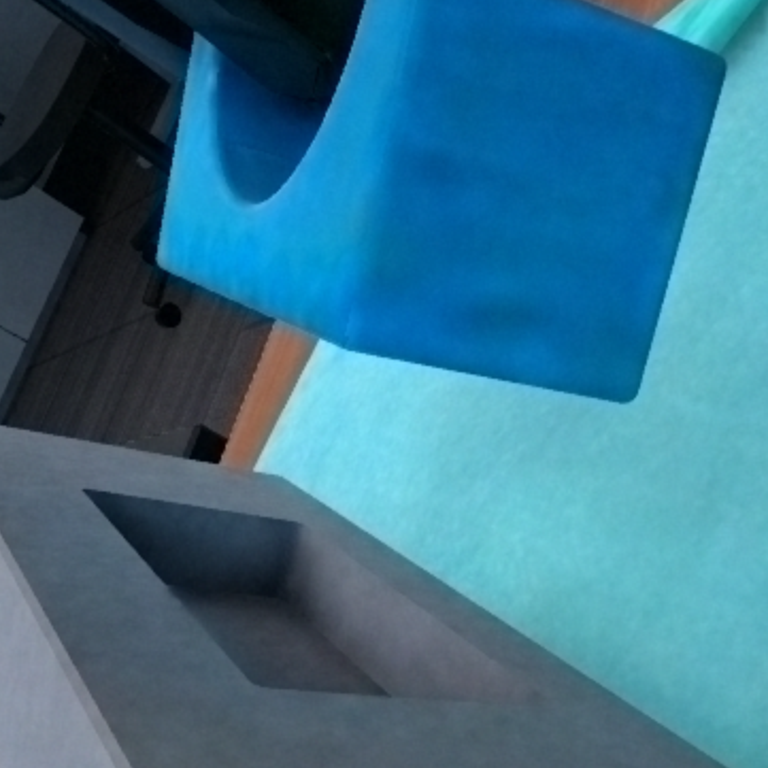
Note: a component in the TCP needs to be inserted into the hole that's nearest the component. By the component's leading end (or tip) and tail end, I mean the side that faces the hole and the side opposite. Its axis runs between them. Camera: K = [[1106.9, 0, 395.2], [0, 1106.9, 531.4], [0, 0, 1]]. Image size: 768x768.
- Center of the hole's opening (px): (285,581)
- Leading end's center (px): (357,326)
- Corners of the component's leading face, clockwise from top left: (152,266), (366,312), (639,408), (341,351)
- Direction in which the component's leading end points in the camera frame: [-0.23, 0.95, 0.23]
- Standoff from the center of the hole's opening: 28.5 mm
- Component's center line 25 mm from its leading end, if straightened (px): (421,80)
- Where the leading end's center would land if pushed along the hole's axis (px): (290,584)
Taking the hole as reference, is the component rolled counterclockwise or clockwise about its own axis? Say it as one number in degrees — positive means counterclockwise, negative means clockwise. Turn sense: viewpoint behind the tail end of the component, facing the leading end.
-1.9
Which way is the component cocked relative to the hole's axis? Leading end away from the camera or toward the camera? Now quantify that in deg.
Away, 2.8°
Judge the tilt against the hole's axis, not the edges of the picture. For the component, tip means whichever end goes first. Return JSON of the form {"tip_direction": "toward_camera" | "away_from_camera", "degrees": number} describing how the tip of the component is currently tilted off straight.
{"tip_direction": "away_from_camera", "degrees": 2.8}
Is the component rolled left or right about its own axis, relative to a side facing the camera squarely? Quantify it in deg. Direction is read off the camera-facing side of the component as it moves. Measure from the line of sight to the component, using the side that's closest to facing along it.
Right, 24.9°
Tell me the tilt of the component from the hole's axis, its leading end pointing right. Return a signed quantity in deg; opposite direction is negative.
2.0
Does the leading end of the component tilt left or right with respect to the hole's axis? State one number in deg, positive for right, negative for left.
2.0
